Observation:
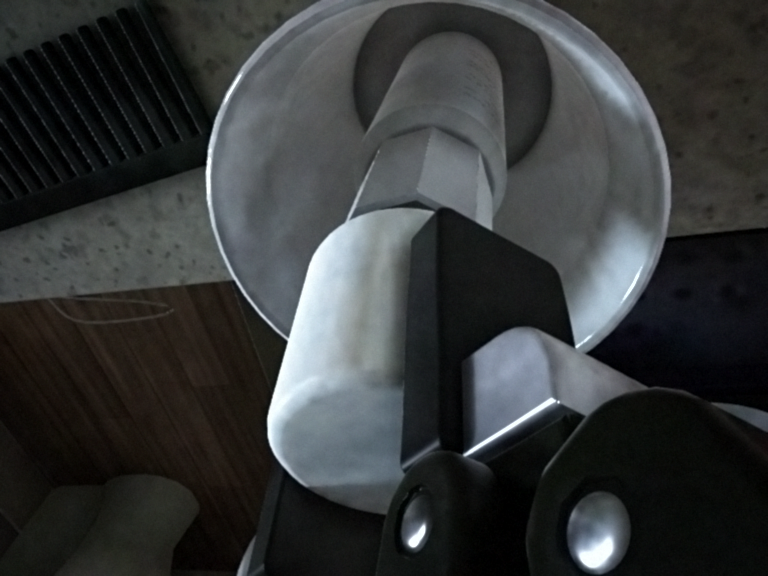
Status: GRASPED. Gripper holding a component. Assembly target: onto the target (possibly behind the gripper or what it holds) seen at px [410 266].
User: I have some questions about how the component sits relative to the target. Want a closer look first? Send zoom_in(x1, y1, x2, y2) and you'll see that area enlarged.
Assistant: zoom_in(220, 120, 630, 530)
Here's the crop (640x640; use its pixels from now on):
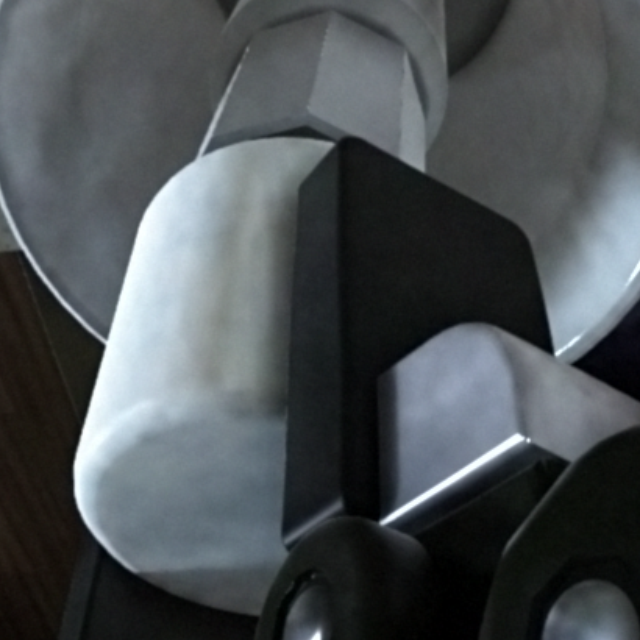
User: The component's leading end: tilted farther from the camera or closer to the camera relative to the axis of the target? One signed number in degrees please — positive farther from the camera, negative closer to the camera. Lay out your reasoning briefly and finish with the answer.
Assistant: Leading end at (293,258)
30 mm back along its center line: (269,488)
If it were straight, that would be at (251,457)
The difference has a component of 30.0 px farther from the camera
At about 8.0 px/mm, that's 30.0 / 8.0 = 3.8 mm
Its back end leans asin(3.8 / 30) = 7° that way, so its leading end points closer to the camera
Answer: -7
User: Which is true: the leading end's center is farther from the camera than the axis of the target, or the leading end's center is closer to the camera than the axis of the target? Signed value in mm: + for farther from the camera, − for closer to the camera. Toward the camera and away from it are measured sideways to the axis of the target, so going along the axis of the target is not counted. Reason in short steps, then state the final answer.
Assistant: Leading end at (293,258), target at (297,228)
Gap along the axis ≈ 5.1 mm
Pushed straight on, it lands at (298,233)
Its miss has a component of 5.5 px farther from the camera
Scale that way ≈ 7.3 px/mm
Offset = 5.5 / 7.3 = 0.8 mm
Answer: 0.8
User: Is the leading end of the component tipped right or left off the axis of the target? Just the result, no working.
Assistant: Left
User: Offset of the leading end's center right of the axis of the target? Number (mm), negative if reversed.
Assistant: 0.2
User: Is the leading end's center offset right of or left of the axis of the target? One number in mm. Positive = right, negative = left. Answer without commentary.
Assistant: 0.2
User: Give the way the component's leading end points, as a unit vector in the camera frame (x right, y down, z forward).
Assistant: [0.10, -0.67, 0.74]
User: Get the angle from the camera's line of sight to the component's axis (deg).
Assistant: 42
